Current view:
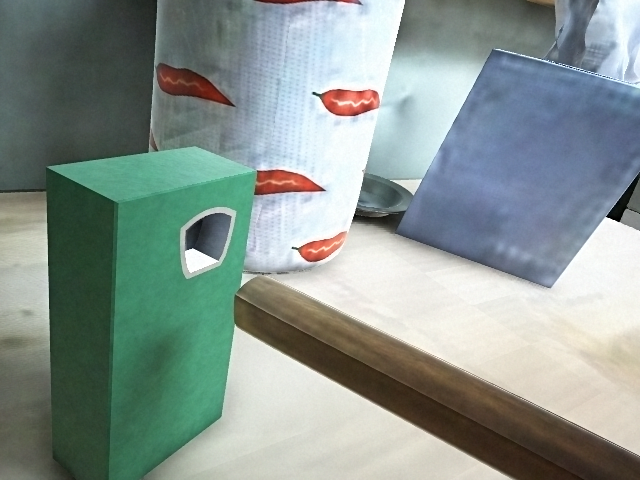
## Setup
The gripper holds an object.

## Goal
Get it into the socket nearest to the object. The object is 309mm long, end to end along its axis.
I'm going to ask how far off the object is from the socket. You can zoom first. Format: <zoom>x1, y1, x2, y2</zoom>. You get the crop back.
<zoom>100, 110, 470, 480</zoom>
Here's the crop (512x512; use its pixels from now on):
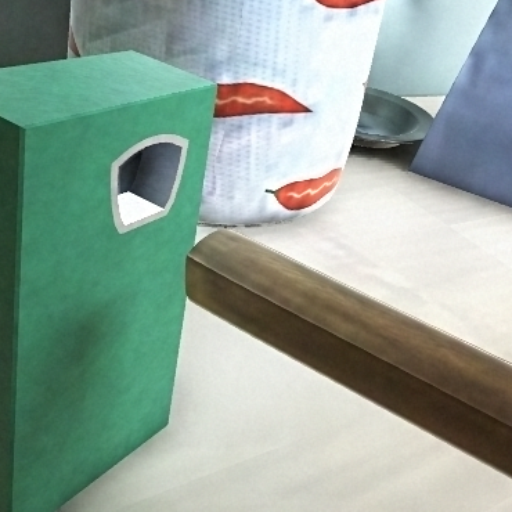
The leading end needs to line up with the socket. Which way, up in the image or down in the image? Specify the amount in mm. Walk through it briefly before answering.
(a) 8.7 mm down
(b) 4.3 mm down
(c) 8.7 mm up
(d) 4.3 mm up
Leading end at (205, 260), socket at (149, 181)
Gap along the axis ≈ 20.0 mm
Pushed straight in, it lands at (129, 220)
Its miss has a component of 43.4 px down in the image
Scale that way ≈ 4.99 px/mm
Offset = 43.4 / 4.99 = 8.7 mm
Final answer: c
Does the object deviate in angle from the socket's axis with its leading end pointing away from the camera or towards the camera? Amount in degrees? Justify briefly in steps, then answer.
If it were straight, the object would be seen about 60° from end-on
It's seen about 61° from end-on
Its tail end leans 61 - 60 = 1° away from the camera, so its leading end points towards the camera
Final answer: Towards, 1 degree
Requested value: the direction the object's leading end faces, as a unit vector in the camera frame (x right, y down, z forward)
[-0.83, -0.36, 0.42]
